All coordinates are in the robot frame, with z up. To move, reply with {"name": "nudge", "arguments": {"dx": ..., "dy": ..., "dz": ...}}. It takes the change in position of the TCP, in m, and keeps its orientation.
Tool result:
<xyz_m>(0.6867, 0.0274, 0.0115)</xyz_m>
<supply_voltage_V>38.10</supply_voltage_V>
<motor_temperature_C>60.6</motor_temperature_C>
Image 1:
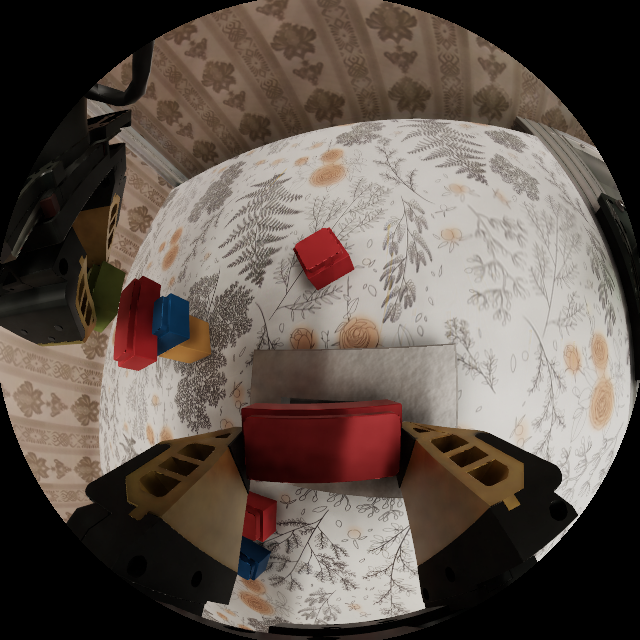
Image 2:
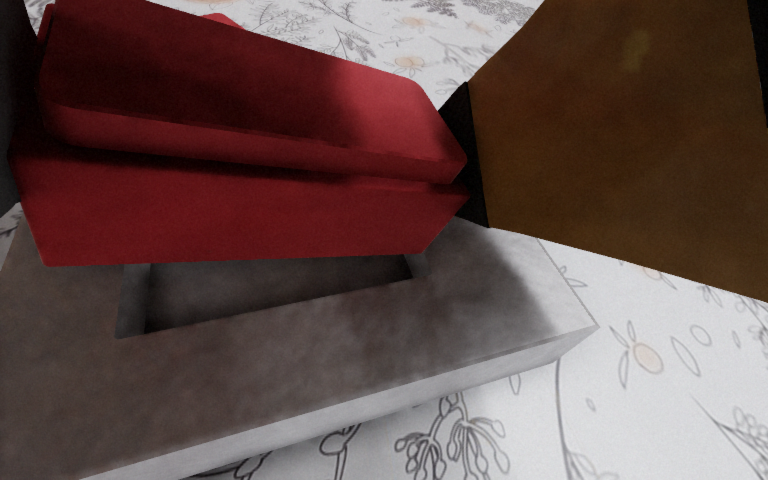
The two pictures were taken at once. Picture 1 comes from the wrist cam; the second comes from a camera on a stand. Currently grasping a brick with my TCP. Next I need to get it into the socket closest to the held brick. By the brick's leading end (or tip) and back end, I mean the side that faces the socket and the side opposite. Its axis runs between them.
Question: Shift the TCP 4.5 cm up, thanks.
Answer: {"name": "nudge", "arguments": {"dx": 0.0000, "dy": 0.0000, "dz": 0.0450}}
